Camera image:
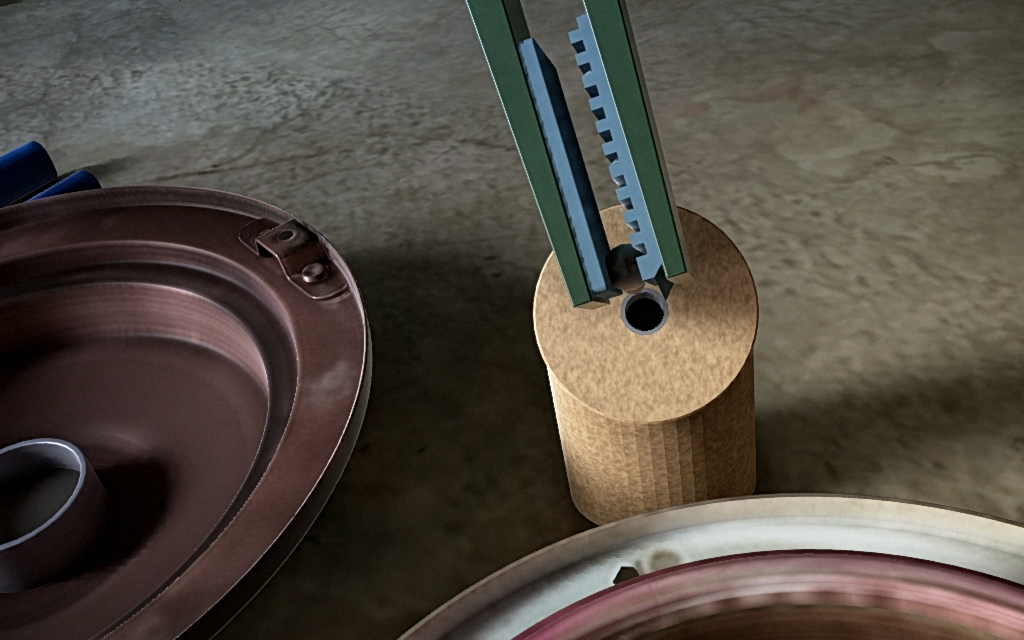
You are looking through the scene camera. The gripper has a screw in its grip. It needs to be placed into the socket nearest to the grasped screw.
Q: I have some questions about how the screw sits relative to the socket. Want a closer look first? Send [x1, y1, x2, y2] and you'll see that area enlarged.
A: [560, 220, 720, 380]
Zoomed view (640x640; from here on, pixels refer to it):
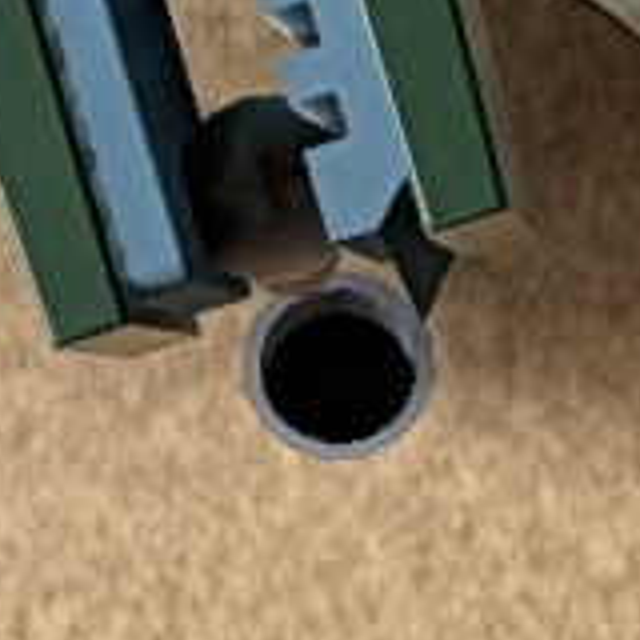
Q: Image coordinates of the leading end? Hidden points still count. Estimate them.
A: (292, 251)
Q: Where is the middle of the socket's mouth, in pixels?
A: (338, 365)
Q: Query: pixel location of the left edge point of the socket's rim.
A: (258, 366)
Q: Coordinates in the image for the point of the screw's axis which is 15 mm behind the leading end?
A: (267, 182)
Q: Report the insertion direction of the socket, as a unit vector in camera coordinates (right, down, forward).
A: [0.13, 0.10, 0.99]
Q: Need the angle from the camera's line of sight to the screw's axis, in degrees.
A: 12.4 degrees
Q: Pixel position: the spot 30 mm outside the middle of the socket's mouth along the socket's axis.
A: (331, 287)
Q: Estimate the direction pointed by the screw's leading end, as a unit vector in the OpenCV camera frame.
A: [0.18, 0.17, 0.97]
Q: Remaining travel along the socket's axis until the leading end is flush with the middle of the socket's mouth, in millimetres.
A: Hard to tell when looking along the axis: probably 2 to 24 mm. A side view would help.
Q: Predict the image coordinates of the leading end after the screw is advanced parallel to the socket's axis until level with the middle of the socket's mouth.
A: (296, 278)
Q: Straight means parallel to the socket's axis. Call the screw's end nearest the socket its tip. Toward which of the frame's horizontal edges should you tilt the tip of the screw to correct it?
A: Toward the top edge
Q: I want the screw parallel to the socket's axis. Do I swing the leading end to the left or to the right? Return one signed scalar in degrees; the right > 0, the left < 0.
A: -3.1
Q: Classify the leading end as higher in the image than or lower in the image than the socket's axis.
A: higher
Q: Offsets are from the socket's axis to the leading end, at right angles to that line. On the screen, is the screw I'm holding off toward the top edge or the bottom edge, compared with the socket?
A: top
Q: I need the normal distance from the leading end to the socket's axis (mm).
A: 4.8 mm
